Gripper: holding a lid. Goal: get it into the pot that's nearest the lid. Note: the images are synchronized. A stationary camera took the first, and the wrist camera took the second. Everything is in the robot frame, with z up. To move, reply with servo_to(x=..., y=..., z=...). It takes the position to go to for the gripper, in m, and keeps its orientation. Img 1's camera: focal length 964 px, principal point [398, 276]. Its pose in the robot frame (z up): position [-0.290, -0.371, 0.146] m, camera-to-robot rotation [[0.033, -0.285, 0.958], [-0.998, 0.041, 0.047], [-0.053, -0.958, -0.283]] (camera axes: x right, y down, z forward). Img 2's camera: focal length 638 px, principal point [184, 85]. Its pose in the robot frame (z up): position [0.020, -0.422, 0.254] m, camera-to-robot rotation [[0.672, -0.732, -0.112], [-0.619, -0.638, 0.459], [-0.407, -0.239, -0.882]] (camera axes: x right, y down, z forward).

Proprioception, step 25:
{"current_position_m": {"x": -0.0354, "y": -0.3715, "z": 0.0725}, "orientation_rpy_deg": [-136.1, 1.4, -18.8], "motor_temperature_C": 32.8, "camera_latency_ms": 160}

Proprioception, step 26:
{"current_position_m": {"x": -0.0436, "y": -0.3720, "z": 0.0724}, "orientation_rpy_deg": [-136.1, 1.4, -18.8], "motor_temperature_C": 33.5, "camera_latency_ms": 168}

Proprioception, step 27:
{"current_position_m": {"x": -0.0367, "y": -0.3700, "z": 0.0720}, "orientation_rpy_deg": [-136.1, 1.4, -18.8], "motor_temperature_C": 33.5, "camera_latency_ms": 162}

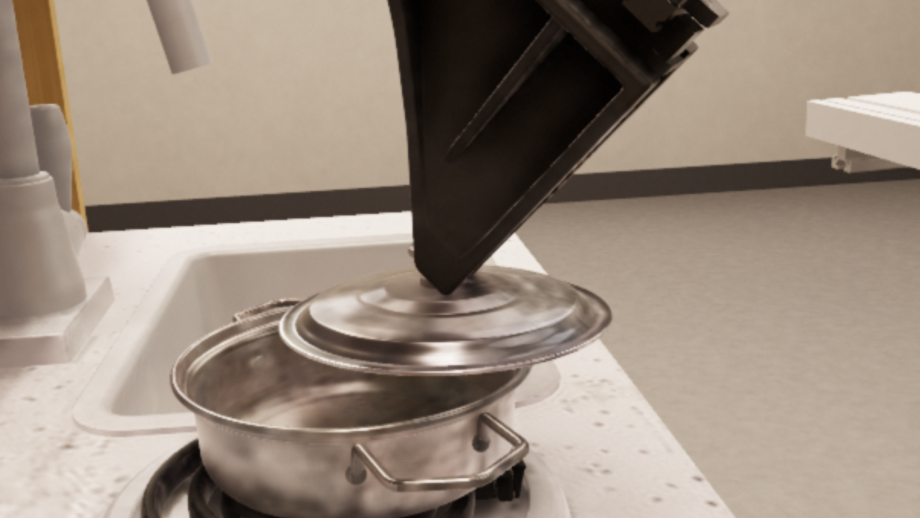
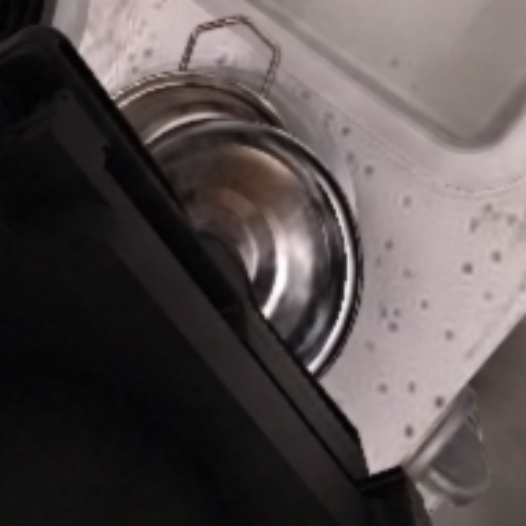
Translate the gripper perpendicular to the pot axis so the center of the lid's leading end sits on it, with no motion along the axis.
servo_to(x=-0.0397, y=-0.3443, z=0.0720)
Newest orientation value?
[-136.1, 1.4, -18.8]
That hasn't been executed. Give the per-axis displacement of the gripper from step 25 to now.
{"x": -0.0013, "y": 0.0015, "z": -0.0005}
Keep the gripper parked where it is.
servo_to(x=-0.0367, y=-0.3700, z=0.0720)
